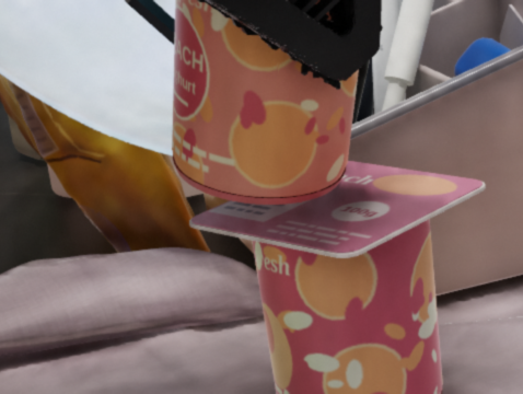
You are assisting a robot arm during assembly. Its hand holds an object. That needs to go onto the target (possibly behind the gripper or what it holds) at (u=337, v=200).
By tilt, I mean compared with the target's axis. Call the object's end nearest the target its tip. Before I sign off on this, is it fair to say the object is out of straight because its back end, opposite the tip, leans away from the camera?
No
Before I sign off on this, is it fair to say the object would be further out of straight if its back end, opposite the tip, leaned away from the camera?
No
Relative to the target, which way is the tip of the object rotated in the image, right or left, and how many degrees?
Left, 11 degrees
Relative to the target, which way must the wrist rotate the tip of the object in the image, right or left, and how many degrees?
Right, 11 degrees
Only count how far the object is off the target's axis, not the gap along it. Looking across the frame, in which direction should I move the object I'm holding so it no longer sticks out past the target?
To the right.
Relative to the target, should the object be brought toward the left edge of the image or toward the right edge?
It should be brought toward the right edge.
